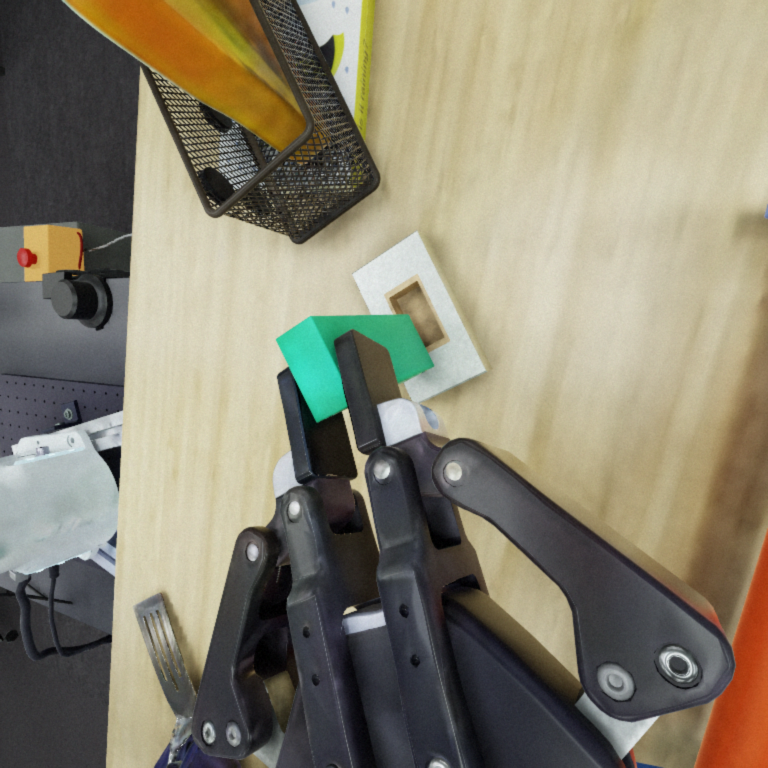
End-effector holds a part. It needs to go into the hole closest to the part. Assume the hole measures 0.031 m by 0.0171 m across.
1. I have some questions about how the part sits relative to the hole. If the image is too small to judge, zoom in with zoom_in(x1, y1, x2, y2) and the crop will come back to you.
zoom_in(290, 240, 510, 460)
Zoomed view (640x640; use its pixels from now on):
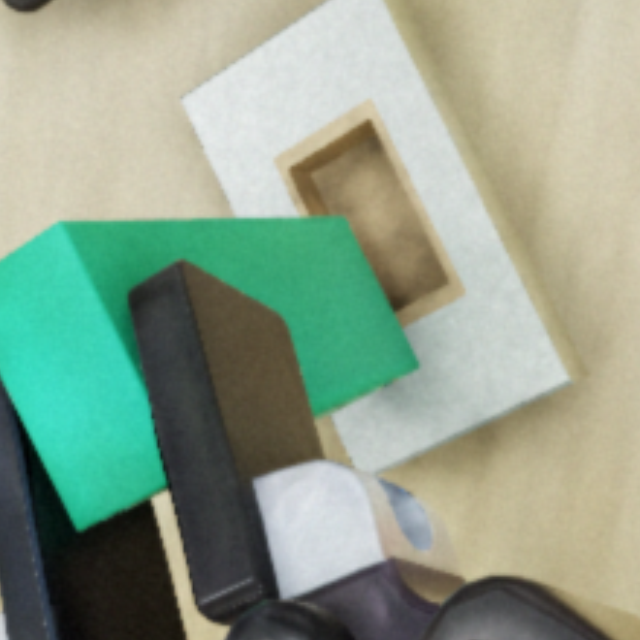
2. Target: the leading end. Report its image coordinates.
(346, 311)
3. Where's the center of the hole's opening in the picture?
(367, 224)
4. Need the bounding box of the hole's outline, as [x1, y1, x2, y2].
[286, 117, 450, 329]
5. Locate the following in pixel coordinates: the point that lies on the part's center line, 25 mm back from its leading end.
(293, 323)
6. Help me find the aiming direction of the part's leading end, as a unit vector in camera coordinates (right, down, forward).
[0.37, -0.15, 0.92]
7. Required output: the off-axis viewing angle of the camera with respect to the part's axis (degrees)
19.0
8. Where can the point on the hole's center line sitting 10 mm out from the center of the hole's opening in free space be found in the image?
(346, 222)
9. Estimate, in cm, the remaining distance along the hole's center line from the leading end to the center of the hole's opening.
0.36 cm
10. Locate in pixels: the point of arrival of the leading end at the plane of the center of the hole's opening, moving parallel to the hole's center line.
(353, 310)
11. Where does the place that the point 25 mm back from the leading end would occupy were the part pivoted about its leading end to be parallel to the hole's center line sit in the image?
(288, 316)
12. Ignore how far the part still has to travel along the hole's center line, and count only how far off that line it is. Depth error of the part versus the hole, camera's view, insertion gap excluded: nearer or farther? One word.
farther
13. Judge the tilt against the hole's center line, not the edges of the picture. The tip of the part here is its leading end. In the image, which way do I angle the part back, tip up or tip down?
Tip down
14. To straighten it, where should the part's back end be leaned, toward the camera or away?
It should be leaned away from the camera.
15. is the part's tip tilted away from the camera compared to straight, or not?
yes
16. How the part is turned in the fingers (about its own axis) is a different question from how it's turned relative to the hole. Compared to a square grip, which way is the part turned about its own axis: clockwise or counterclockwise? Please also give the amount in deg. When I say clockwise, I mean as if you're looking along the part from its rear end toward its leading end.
0.4° clockwise
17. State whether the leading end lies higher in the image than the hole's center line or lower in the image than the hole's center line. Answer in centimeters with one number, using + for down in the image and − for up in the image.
1.46
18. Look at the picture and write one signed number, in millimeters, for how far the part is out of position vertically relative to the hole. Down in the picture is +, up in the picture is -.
+14.6 mm
